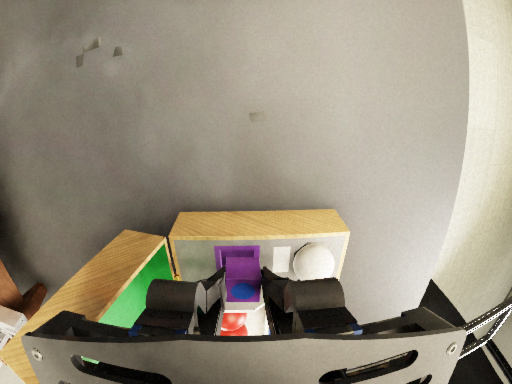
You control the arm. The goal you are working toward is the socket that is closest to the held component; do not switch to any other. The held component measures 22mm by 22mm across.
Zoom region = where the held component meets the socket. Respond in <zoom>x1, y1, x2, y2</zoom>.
<zoom>190, 230, 290, 330</zoom>
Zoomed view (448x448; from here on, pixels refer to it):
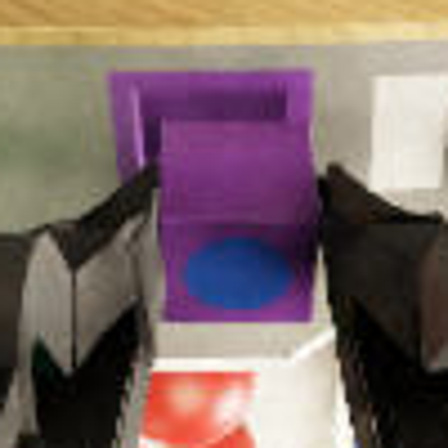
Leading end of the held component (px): [236, 174]
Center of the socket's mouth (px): [213, 149]
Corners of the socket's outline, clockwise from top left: [131, 87], [292, 88], [290, 204], [140, 204]
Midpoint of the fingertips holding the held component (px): [237, 242]
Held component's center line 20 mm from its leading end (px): [237, 265]
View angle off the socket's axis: 39°
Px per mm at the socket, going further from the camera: 4.7
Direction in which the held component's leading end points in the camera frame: [-0.05, -0.39, 0.92]
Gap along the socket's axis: 9.6 mm
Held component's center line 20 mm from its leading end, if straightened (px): [236, 265]
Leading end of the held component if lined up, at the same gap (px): [212, 187]
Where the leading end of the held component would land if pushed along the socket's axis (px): [236, 135]
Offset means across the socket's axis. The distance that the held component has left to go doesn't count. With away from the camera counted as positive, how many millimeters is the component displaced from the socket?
-3.0 mm
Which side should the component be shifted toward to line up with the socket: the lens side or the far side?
the far side
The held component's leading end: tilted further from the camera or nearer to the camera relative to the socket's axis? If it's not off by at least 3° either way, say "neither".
neither
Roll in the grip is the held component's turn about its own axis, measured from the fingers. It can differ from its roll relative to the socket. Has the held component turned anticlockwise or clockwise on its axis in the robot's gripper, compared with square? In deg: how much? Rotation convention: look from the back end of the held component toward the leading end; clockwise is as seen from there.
Clockwise, 1°
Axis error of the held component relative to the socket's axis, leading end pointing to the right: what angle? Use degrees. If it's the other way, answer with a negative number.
0
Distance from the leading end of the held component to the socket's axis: 4.7 mm
